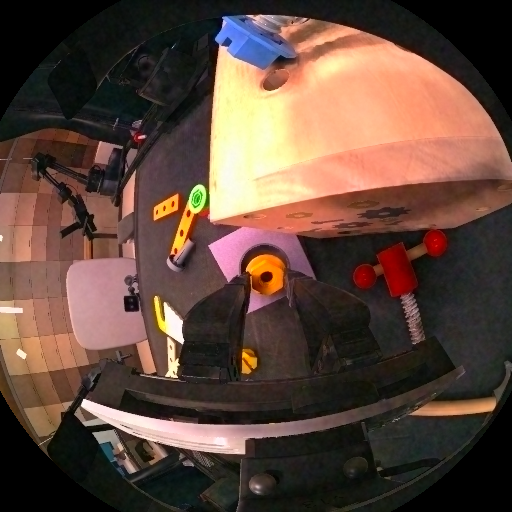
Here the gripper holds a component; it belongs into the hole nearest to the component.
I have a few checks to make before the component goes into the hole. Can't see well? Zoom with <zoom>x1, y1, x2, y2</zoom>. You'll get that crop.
<zoom>200, 240, 310, 350</zoom>
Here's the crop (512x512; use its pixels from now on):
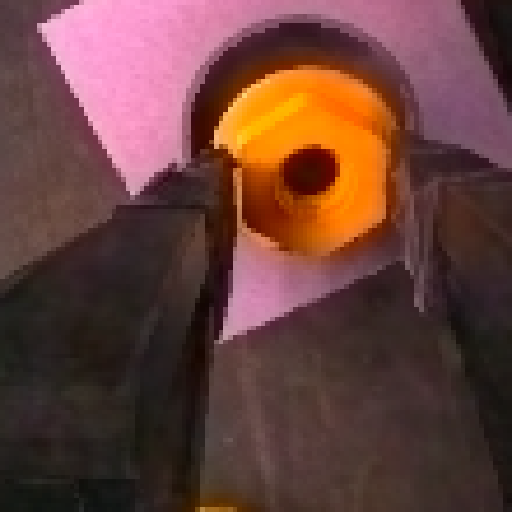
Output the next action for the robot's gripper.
Move the component 4.0 mm up in the image. Then push it straight in.
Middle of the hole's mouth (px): [301, 135]
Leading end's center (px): [308, 162]
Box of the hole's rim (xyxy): [189, 24, 412, 240]
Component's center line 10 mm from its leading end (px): [312, 179]
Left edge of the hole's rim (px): [188, 135]
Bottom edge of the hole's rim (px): [300, 241]
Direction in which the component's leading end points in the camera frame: [-0.01, -0.20, 0.98]
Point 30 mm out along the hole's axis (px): [308, 184]
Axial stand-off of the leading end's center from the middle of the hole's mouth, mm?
Unclear from nearly end-on: about 1 to 19 mm. A side view would settle it.
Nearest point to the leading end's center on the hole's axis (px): [301, 139]
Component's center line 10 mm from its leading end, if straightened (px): [311, 178]
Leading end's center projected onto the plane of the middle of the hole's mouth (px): [307, 157]
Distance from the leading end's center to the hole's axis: 4.2 mm
